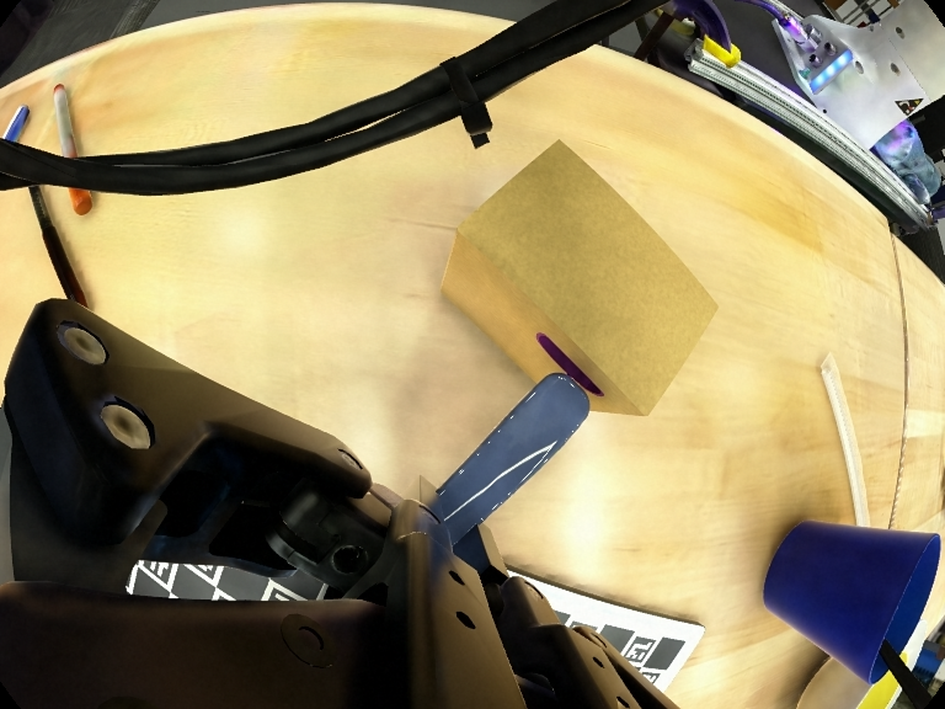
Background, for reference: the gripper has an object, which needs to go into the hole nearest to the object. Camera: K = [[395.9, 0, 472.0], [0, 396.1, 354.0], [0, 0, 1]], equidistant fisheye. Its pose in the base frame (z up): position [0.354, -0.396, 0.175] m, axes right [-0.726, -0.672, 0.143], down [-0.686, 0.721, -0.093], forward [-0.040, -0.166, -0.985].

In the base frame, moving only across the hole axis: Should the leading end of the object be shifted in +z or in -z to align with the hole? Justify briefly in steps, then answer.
Move right ≈ -5.5 mm, along [-0.96, 0.00, 0.27]
Move away from the camera ≈ 0.2 mm, along [-0.27, 0.00, -0.96]
z: -5.5 × 0.27 + 0.2 × -0.96 = -1.7 mm
Answer: -z
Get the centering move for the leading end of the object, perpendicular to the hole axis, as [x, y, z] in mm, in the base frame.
[5.2, 0.0, -1.7]
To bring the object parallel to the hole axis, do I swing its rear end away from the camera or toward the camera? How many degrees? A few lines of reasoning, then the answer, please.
If it were straight, the object would be seen about 74° from end-on
It's seen about 84° from end-on
Its rear end leans 84 - 74 = 10° away from the camera, so its leading end points toward the camera
Answer: Toward, 10°
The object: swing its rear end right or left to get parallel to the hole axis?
Right
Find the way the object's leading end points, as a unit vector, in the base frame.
[0.01, -0.98, 0.18]
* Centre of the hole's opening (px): [567, 365]
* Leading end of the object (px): [577, 383]
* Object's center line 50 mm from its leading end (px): [457, 506]
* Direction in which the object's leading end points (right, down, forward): [0.68, -0.73, -0.02]
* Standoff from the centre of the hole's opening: 2.3 mm
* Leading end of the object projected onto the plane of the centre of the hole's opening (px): [582, 377]
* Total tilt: 11°
